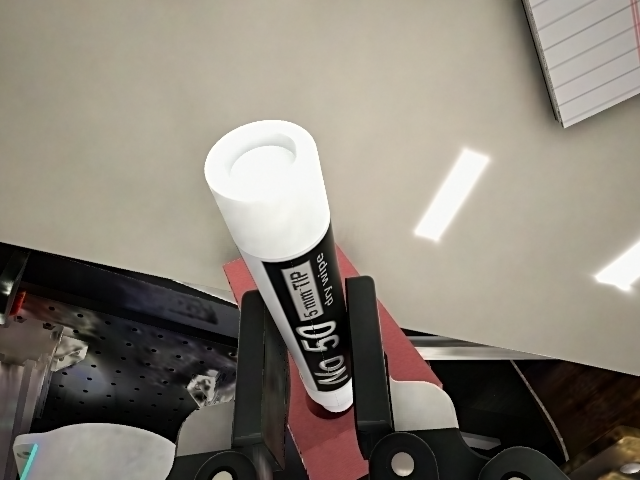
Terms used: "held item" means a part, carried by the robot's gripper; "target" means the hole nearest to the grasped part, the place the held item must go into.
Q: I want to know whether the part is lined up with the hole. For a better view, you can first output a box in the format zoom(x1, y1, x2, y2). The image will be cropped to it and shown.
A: zoom(140, 160, 450, 470)
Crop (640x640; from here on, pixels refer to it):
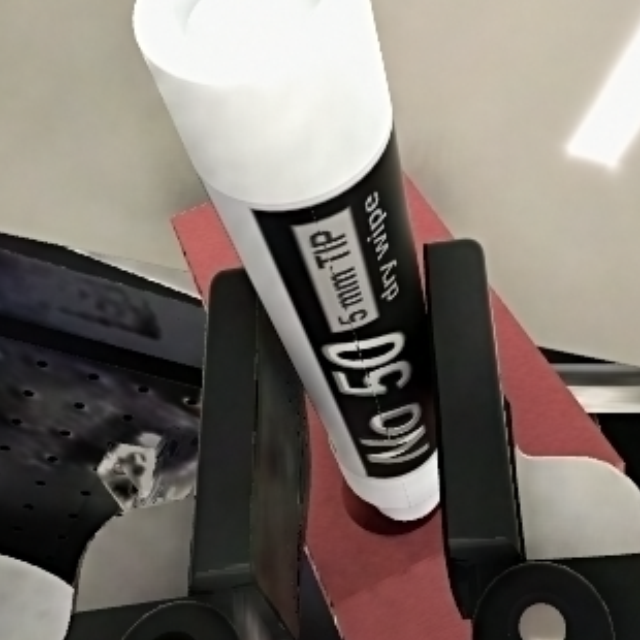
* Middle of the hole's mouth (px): (393, 486)
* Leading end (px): (406, 482)
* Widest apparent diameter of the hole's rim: 107 px
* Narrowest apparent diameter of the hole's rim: 94 px
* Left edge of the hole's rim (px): (342, 499)
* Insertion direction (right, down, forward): [0.15, 0.75, 0.64]
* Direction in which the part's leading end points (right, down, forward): [0.14, 0.61, 0.78]
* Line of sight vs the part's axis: 21.0 deg
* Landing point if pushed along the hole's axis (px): (414, 517)
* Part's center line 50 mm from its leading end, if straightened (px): (355, 265)
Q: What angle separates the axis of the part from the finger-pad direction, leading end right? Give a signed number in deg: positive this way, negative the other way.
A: 0.6
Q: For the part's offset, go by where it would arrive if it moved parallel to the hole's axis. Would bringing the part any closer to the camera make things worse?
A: Yes
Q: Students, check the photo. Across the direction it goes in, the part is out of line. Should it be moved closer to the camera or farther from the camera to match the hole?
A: Farther
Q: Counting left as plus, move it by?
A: 2.1 mm
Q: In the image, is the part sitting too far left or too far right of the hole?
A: Right
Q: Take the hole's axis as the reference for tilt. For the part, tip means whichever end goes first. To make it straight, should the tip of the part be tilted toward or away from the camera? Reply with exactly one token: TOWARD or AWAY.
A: TOWARD
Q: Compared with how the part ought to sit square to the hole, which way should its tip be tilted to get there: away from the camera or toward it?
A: Toward it
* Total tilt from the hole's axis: 11.6 deg
